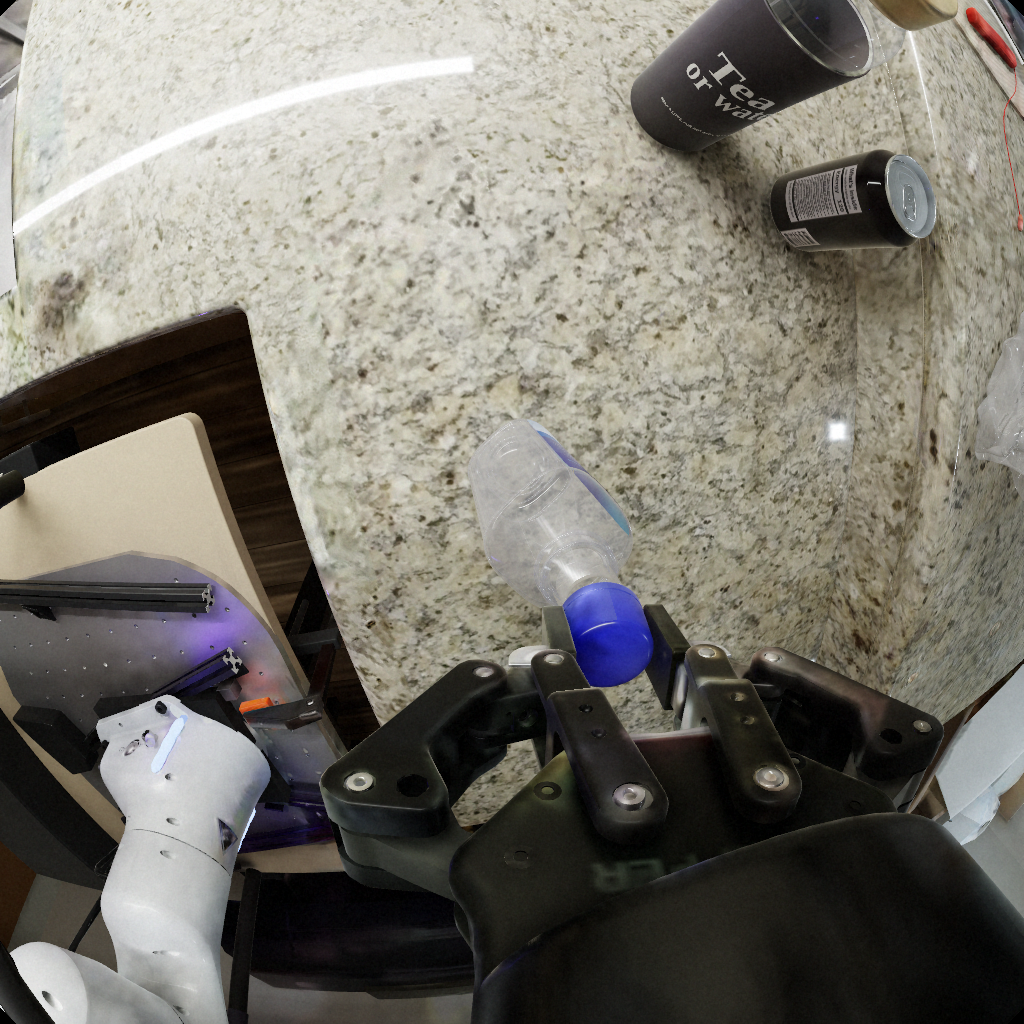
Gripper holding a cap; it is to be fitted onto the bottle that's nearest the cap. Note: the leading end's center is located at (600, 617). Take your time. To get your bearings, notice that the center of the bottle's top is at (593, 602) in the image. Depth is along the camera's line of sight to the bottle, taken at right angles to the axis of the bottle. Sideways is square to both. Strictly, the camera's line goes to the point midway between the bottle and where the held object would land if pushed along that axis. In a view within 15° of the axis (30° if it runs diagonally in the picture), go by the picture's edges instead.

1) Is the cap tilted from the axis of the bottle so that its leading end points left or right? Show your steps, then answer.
Leading end at (600, 617)
20 mm back along its center line: (609, 652)
If it were straight, that would be at (618, 650)
The difference has a component of 9.0 px left
At about 3.04 px/mm, that's 9.0 / 3.04 = 3.0 mm
Its rear end leans asin(3.0 / 20) = 9° that way, so its leading end points right
Final answer: right

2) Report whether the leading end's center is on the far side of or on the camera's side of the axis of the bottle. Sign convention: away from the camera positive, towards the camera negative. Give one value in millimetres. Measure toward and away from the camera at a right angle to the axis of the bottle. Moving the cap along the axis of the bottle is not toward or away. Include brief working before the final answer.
Leading end at (600, 617), bottle at (593, 602)
Gap along the axis ≈ 7.9 mm
Pushed straight on, it lands at (594, 605)
Its miss has a component of 3.2 px away from the camera
Scale that way ≈ 2.1 px/mm
Offset = 3.2 / 2.1 = 1.5 mm
Final answer: 1.5

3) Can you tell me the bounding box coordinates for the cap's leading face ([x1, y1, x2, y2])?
[558, 581, 641, 649]

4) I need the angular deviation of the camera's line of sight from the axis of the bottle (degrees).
37

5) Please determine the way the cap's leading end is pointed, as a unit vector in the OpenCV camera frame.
[0.00, -0.41, 0.91]
